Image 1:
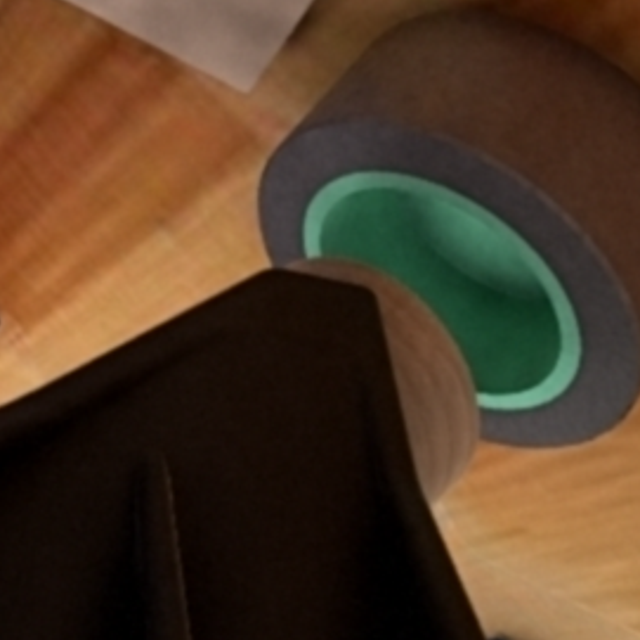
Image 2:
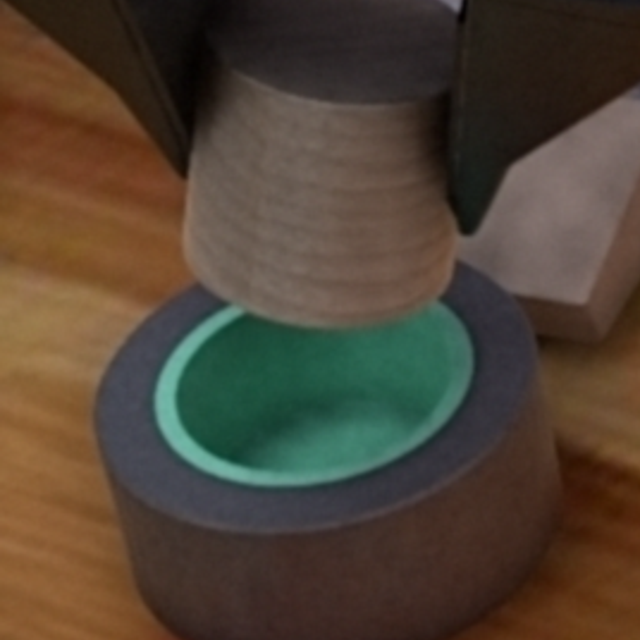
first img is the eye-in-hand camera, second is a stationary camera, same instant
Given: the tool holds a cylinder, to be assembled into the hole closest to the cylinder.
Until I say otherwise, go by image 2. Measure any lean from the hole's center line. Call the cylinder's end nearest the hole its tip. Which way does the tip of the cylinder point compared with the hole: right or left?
Left

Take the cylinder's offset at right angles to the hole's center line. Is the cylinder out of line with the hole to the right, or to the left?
right

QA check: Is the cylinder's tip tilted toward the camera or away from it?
The tip is tilted 4° toward the camera.

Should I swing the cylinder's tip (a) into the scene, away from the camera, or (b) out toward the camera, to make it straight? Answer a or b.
a
